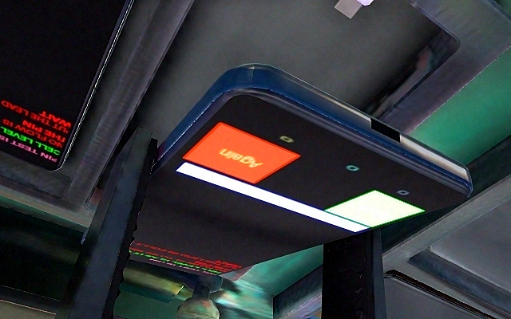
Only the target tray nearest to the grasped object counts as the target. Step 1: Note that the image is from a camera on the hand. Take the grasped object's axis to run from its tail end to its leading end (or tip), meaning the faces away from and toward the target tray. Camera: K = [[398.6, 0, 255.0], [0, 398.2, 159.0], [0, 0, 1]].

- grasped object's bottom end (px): (221,208)
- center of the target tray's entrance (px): (235,142)
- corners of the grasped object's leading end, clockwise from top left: (245,44), (478,167), (213,263), (84,231)
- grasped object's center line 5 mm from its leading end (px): (219,221)
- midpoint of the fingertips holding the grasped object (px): (256,192)
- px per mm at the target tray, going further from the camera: 1.7
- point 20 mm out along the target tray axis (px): (232,172)
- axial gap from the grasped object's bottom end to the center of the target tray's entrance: 39.6 mm
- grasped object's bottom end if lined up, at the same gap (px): (227,208)
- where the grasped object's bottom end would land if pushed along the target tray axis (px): (230,142)

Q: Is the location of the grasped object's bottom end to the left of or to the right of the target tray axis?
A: left

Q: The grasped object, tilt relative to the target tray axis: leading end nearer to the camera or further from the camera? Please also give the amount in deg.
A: nearer, 19.5 degrees

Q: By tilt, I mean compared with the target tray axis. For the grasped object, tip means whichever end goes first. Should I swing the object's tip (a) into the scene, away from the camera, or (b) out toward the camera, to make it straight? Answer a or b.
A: a

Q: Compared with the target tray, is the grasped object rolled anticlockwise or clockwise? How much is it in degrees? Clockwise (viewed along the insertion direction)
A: clockwise, 0.6 degrees

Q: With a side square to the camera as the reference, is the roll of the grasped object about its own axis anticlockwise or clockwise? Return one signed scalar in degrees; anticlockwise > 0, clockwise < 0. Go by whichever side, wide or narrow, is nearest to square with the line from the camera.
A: -24.2

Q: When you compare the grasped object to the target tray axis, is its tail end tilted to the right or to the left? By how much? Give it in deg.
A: left, 1.3 degrees

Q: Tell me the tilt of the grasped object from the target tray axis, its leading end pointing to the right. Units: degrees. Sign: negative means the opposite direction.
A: +1.3
